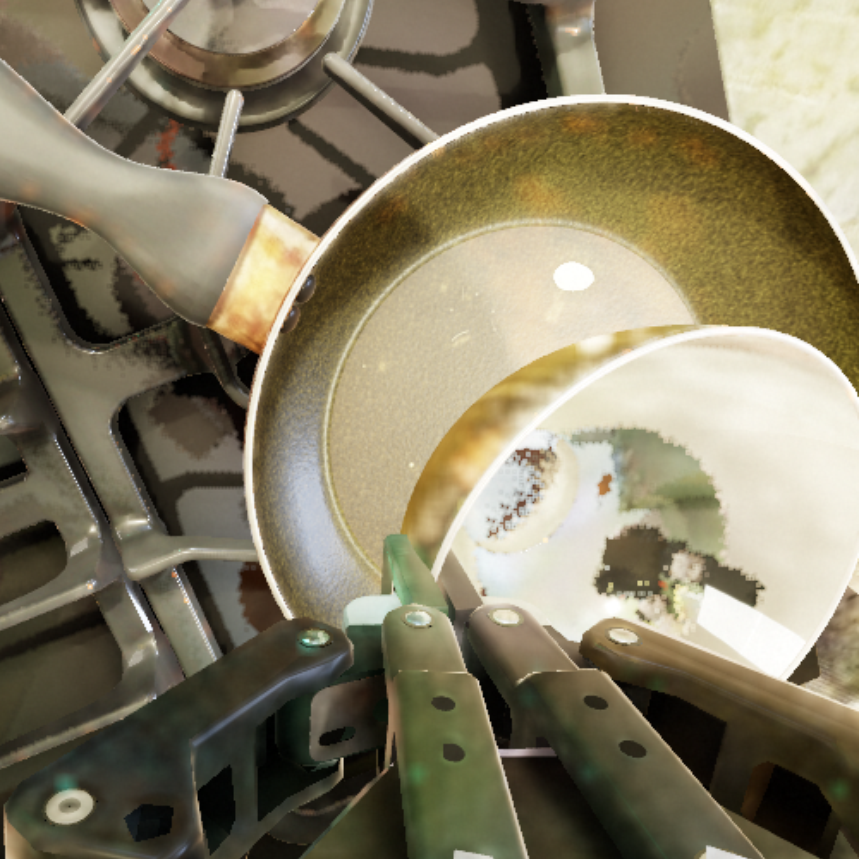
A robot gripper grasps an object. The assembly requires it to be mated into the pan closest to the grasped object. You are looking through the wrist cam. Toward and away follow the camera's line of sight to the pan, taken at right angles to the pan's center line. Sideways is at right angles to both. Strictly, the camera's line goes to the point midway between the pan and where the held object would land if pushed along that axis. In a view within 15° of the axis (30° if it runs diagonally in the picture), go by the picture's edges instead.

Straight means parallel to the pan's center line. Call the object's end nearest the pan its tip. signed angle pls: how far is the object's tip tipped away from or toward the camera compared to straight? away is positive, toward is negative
-11.6°
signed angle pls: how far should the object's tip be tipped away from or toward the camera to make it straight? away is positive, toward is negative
+11.6°
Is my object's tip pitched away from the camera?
No.
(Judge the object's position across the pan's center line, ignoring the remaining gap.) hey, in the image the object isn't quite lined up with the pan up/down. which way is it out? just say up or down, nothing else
down
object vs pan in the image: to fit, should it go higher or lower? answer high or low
high
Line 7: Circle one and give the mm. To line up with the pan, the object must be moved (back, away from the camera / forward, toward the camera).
Back, away from the camera, 11.7 mm
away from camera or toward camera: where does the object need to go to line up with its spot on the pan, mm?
away from camera, 11.7 mm
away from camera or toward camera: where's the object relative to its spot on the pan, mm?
toward camera, 11.7 mm
